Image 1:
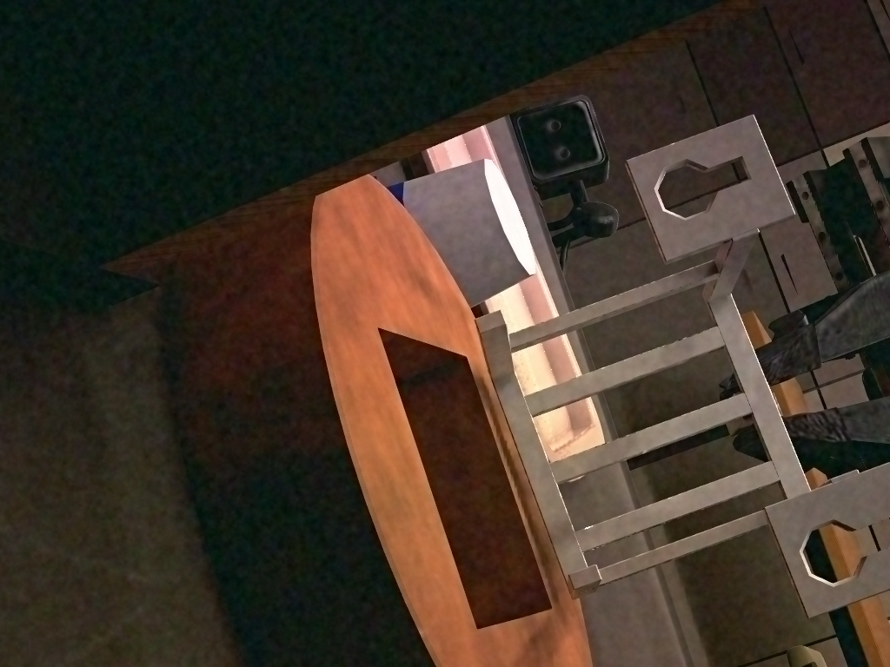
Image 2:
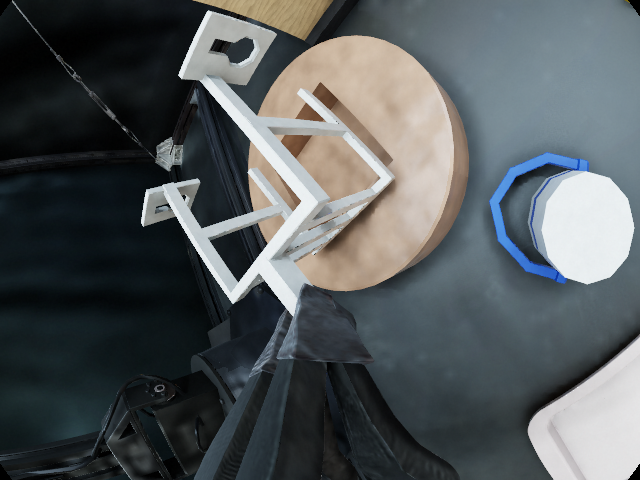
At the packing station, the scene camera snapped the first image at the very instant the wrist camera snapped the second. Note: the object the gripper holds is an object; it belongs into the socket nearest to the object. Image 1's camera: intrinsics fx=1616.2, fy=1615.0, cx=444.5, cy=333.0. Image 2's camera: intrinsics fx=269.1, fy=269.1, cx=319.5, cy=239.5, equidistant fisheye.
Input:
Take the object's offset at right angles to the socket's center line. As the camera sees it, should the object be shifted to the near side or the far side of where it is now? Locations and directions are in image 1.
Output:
the near side
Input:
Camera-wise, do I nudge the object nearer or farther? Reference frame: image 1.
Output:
nearer
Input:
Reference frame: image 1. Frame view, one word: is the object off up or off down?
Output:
down
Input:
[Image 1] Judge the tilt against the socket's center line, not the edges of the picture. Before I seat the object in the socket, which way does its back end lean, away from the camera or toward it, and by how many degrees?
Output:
Away from the camera, by 13 degrees.
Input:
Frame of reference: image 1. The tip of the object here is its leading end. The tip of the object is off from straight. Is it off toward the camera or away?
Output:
toward
